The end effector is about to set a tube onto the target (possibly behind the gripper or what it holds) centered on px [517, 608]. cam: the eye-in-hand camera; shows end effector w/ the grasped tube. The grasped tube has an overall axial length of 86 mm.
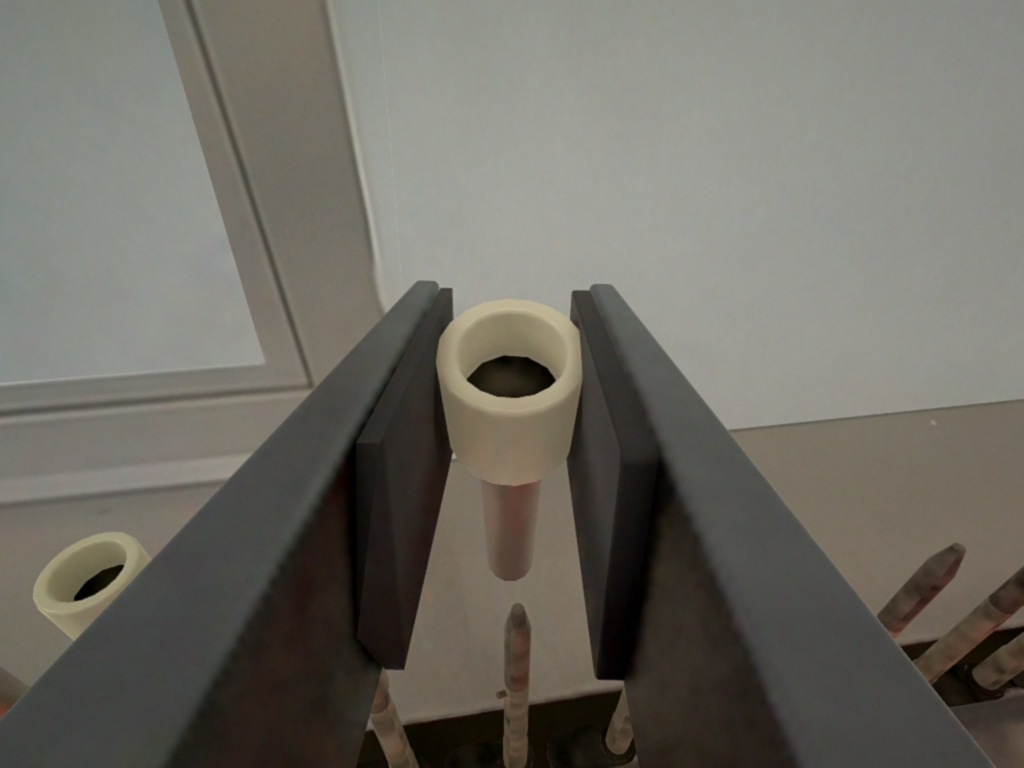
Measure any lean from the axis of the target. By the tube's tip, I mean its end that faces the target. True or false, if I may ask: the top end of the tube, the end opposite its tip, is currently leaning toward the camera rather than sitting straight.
True
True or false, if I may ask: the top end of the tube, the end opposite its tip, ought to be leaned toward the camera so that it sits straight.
False
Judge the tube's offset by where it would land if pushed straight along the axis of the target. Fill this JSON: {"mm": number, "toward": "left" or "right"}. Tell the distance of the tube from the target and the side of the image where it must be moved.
{"mm": 2.4, "toward": "right"}
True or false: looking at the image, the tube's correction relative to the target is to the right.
True
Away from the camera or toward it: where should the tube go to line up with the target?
Away from it
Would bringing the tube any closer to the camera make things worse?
Yes
